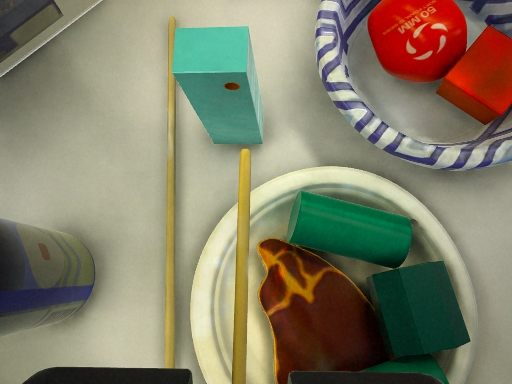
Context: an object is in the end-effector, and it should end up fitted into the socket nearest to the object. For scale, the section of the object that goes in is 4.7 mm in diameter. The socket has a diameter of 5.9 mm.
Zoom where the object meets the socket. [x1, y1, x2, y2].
[180, 20, 340, 180]
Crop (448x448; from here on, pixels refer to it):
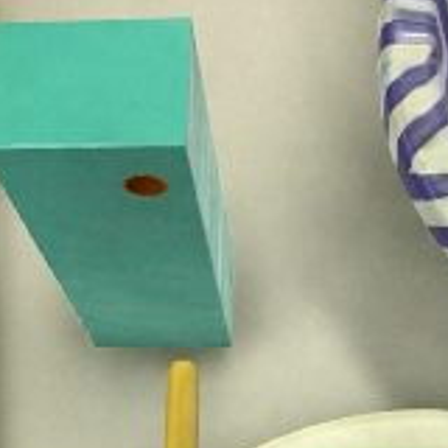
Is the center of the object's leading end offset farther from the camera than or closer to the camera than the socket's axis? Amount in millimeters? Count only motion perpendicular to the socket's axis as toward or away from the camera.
closer, 2.5 mm
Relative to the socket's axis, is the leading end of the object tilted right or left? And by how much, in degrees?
left, 0.7°
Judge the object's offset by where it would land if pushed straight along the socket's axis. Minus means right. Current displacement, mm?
-7.0 mm
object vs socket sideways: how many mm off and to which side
7.0 mm, right
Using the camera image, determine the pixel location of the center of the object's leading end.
(183, 363)
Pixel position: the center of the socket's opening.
(145, 185)
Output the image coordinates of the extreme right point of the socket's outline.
(164, 187)
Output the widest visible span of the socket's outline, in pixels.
39 px
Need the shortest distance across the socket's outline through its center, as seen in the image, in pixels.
19 px
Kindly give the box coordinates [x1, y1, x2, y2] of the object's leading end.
[168, 358, 199, 369]
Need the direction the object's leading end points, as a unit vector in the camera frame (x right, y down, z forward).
[0.02, -0.97, 0.23]
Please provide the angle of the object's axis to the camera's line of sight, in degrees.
70.5°
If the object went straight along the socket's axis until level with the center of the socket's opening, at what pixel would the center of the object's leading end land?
(191, 180)
